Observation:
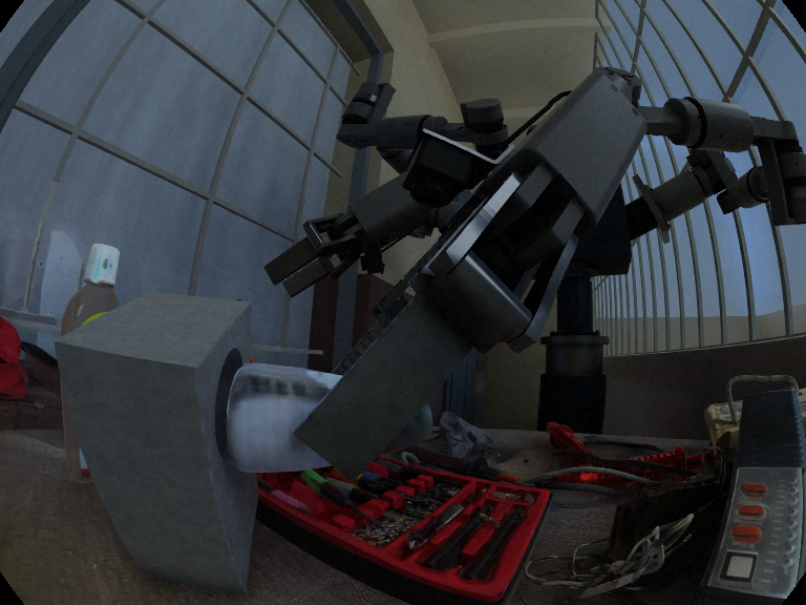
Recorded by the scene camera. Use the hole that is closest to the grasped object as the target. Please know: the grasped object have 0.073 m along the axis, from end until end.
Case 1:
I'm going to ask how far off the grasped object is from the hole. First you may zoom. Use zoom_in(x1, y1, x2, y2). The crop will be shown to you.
zoom_in(120, 220, 490, 590)
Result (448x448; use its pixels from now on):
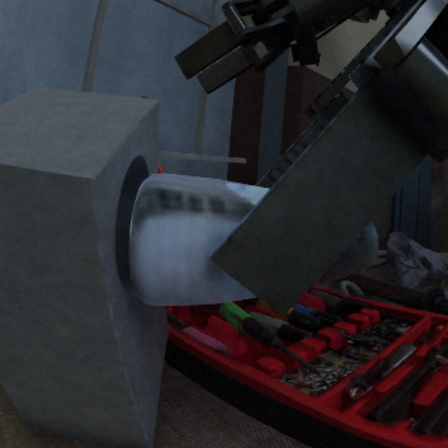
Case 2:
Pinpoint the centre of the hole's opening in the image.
x=135, y=222
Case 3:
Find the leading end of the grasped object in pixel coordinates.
x=144, y=237
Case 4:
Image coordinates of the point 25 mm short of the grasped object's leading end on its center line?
x=223, y=243
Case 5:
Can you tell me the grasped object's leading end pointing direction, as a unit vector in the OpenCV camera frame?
[-0.96, -0.08, -0.25]
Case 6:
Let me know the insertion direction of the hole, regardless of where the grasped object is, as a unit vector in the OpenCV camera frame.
[-0.96, -0.10, -0.25]
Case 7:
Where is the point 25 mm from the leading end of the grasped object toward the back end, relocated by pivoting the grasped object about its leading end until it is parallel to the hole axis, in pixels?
x=223, y=245
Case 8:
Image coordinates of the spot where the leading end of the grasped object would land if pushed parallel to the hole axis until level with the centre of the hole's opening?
x=135, y=236
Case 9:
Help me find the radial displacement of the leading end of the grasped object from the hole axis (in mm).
4.4 mm
